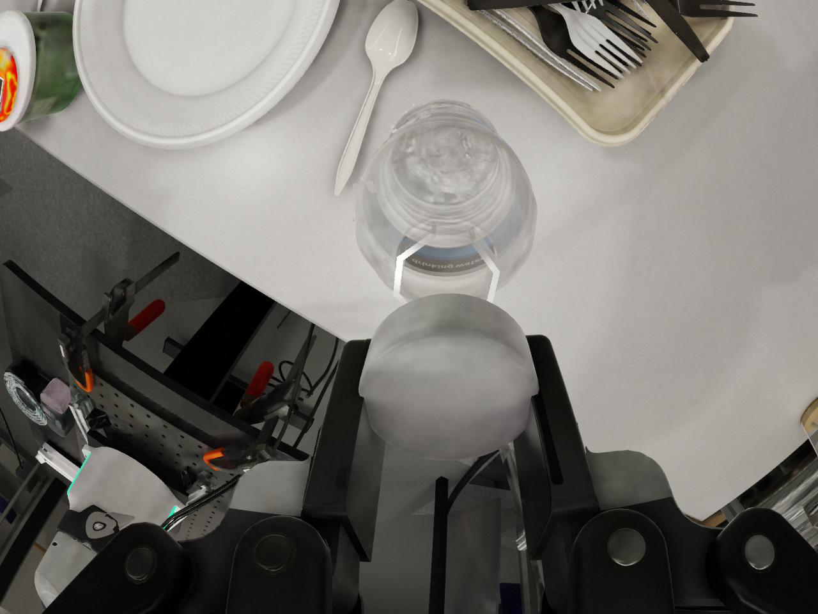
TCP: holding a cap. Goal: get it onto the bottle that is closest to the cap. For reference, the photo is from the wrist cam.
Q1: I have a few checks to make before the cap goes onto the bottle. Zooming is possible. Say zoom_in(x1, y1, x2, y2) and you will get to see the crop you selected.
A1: zoom_in(280, 140, 550, 410)
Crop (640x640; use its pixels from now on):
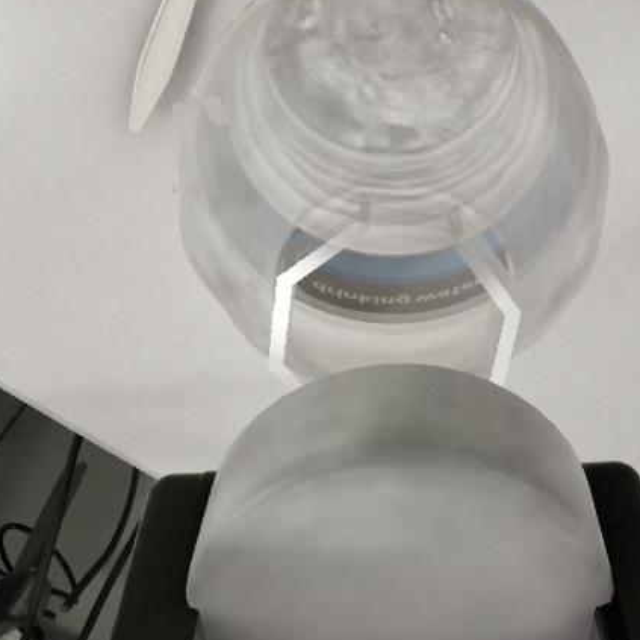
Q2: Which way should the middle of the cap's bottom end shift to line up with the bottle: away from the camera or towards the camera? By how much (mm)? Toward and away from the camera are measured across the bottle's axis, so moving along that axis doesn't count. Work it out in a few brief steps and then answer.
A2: Leading end at (400, 525), bottle at (394, 339)
Gap along the axis ≈ 20.9 mm
Pushed straight on, it lands at (399, 388)
Its miss has a component of 48.8 px away from the camera
Scale that way ≈ 9.29 px/mm
Offset = 48.8 / 9.29 = 5.3 mm
Answer: Towards, 5.3 mm
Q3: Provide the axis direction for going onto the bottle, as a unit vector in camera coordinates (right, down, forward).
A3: [0.08, -0.51, 0.86]
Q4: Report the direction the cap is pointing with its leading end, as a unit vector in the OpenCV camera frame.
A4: [0.08, -0.51, 0.86]
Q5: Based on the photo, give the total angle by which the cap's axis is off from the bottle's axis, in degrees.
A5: 0 deg
